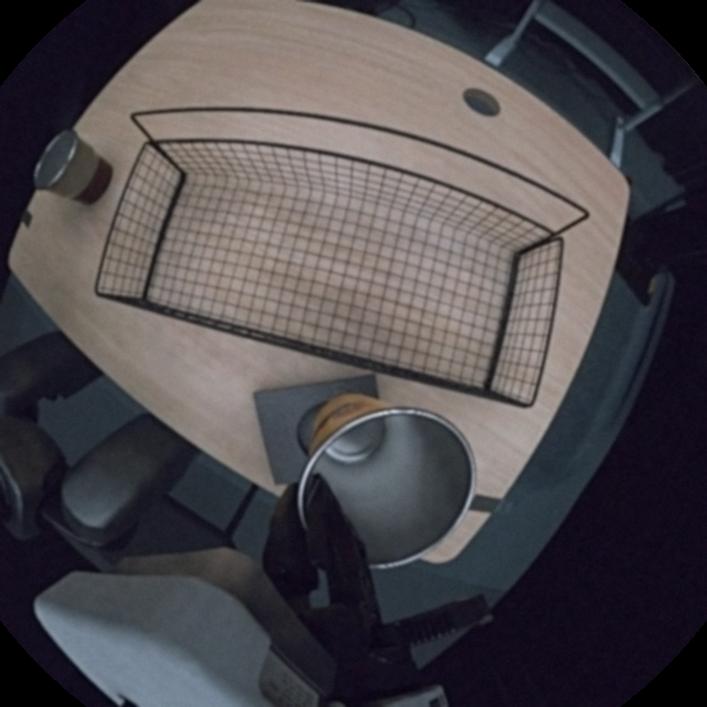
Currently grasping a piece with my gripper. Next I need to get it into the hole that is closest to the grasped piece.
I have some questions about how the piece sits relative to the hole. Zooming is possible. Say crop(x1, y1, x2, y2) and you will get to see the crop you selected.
crop(240, 310, 450, 520)
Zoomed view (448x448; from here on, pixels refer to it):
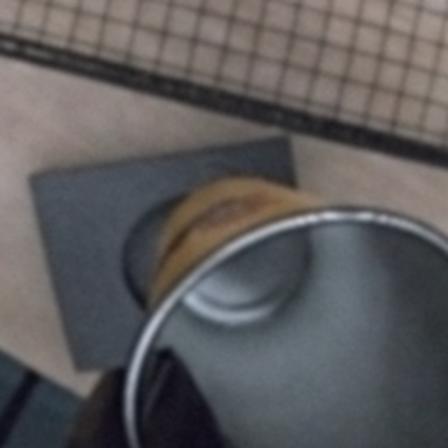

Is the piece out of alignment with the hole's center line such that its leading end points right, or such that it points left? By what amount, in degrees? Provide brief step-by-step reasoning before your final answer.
Leading end at (238, 255)
50 mm back along its center line: (267, 302)
If it were straight, that would be at (242, 306)
The difference has a component of 24.2 px right
At about 3.39 px/mm, that's 24.2 / 3.39 = 7.1 mm
Its rear end leans asin(7.1 / 50) = 8° that way, so its leading end points left
Answer: left, 8°

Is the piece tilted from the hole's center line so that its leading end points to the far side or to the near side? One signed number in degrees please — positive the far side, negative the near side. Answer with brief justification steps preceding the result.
Leading end at (238, 255)
50 mm back along its center line: (267, 302)
If it were straight, that would be at (242, 306)
The difference has a component of 3.8 px to the near side
At about 3.09 px/mm, that's 3.8 / 3.09 = 1.2 mm
Its rear end leans asin(1.2 / 50) = 1° that way, so its leading end points to the far side
Answer: 1

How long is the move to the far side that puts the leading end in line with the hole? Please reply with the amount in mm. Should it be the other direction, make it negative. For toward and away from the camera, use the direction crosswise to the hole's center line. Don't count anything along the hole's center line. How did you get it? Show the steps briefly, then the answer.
Leading end at (238, 255), hole at (196, 266)
Gap along the axis ≈ 24.9 mm
Pushed straight in, it lands at (237, 236)
Its miss has a component of 30.7 px to the near side
Scale that way ≈ 2.32 px/mm
Offset = 30.7 / 2.32 = 13.2 mm
Answer: 13.2

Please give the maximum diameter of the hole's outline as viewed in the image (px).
150 px

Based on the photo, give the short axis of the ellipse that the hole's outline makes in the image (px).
140 px

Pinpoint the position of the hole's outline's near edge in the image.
(198, 193)

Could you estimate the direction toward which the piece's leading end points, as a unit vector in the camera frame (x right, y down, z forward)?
[-0.17, -0.04, 0.98]

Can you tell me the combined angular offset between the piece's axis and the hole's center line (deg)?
8°
